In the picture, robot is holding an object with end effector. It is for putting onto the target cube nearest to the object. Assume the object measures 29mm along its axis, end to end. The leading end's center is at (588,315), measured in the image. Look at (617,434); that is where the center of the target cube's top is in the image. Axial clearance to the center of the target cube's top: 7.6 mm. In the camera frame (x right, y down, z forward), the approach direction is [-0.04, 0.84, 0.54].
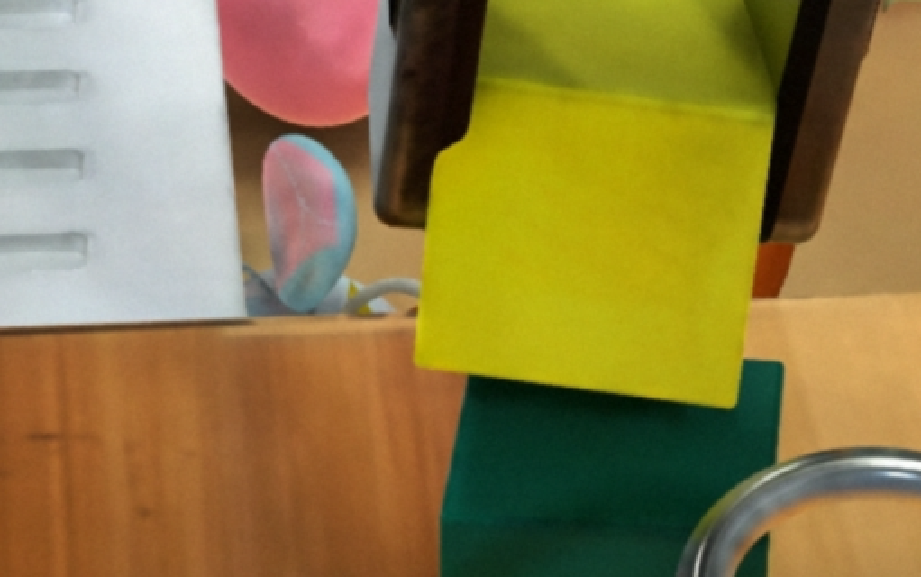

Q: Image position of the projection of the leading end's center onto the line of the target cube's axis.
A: (619,364)
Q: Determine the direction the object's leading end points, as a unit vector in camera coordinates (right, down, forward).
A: [-0.12, 0.87, 0.47]
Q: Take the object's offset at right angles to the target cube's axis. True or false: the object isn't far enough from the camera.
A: False
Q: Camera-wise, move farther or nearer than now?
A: Nearer
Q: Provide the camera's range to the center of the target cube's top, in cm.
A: 40.8 cm
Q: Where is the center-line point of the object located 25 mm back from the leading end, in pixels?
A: (617,69)
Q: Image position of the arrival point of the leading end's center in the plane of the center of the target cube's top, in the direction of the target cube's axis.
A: (586,384)
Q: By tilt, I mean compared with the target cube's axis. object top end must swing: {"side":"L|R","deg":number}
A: {"side":"L","deg":4}
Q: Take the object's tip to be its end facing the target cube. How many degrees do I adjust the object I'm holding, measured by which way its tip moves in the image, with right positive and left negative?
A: 4°
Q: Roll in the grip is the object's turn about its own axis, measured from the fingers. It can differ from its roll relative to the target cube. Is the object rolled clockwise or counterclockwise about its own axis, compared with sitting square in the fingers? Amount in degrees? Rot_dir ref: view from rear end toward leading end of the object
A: Clockwise, 11 degrees
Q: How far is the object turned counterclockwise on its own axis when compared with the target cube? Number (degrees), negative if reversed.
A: -1
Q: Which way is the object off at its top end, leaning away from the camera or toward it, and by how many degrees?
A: Away from the camera, 4°
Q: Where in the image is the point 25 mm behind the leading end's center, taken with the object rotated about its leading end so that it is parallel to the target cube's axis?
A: (594,77)
